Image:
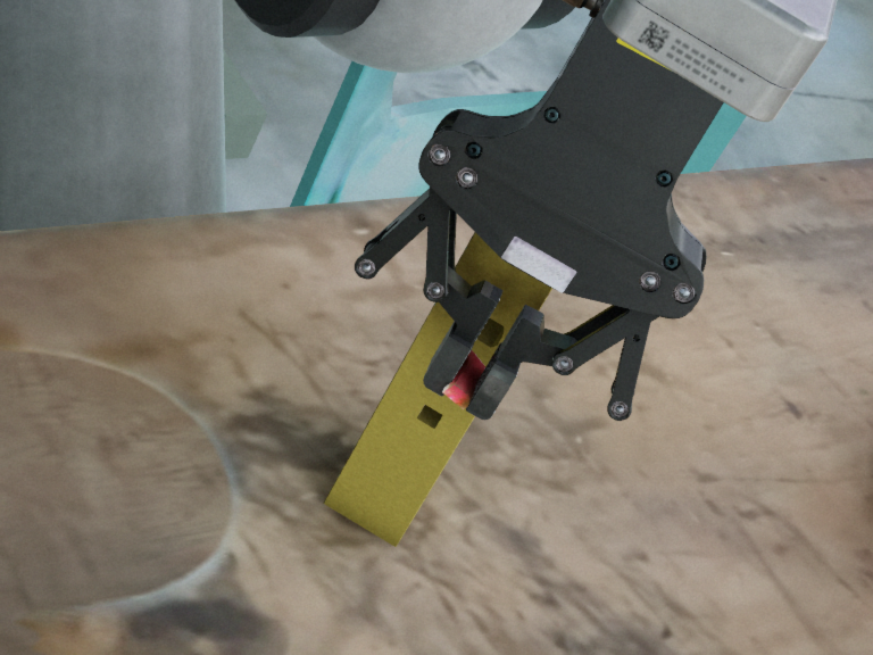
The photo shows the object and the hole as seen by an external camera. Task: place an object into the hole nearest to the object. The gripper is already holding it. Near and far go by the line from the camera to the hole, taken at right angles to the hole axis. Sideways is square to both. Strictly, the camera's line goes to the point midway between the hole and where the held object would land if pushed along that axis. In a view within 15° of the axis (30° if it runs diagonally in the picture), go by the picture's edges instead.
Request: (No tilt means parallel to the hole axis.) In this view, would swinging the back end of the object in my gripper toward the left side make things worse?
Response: No

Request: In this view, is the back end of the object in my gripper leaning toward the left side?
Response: No

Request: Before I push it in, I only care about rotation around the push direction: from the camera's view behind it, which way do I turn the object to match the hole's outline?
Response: Counterclockwise

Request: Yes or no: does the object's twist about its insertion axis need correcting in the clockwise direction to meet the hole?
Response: No

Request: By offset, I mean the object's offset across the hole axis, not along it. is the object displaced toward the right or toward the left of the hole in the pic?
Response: toward the right

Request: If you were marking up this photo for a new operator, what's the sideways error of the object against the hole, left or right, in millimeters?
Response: Right, 2.9 mm

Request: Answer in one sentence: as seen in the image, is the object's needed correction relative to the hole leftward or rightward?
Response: Its needed correction is leftward.

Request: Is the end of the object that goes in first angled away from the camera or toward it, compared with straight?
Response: away

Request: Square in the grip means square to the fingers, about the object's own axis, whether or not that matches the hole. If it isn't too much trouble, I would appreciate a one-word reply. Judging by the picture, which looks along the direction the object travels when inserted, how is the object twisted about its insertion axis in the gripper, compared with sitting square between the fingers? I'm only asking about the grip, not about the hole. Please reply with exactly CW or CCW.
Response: CW
